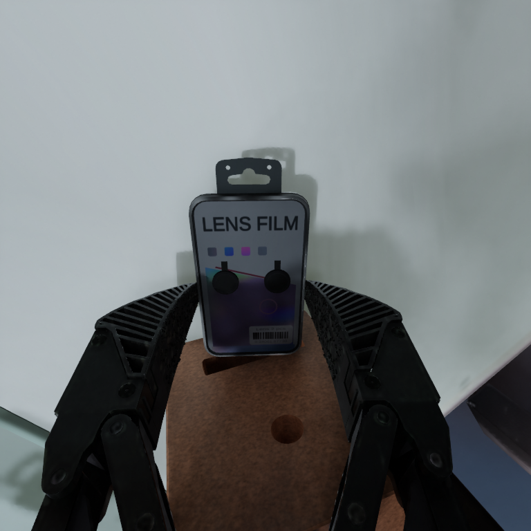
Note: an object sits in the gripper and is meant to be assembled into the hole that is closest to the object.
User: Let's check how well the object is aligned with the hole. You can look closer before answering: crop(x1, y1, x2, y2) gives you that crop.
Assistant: crop(80, 140, 410, 470)
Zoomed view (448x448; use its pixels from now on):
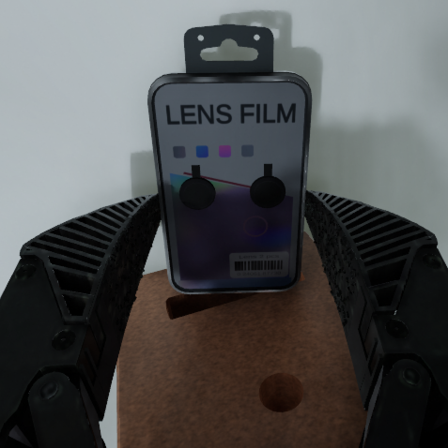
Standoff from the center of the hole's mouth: 3 mm
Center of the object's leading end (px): (235, 287)
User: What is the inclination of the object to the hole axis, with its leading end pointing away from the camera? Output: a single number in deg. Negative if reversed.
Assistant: 5
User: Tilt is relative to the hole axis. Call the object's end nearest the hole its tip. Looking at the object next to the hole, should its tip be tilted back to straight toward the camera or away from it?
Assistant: Its tip should be tilted back toward the camera.
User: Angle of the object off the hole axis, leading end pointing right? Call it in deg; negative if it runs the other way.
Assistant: -6
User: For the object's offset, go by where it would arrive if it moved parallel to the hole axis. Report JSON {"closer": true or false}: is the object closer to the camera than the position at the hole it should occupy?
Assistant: {"closer": true}
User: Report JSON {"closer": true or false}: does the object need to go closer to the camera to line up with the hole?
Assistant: {"closer": false}
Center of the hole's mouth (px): (236, 289)
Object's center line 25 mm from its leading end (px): (233, 240)
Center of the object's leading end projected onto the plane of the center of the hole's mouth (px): (235, 292)
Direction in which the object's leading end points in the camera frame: [0.00, 0.89, 0.45]
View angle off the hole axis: 52 degrees
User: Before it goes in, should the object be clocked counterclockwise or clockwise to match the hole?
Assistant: counterclockwise
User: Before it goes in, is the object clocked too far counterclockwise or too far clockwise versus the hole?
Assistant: clockwise
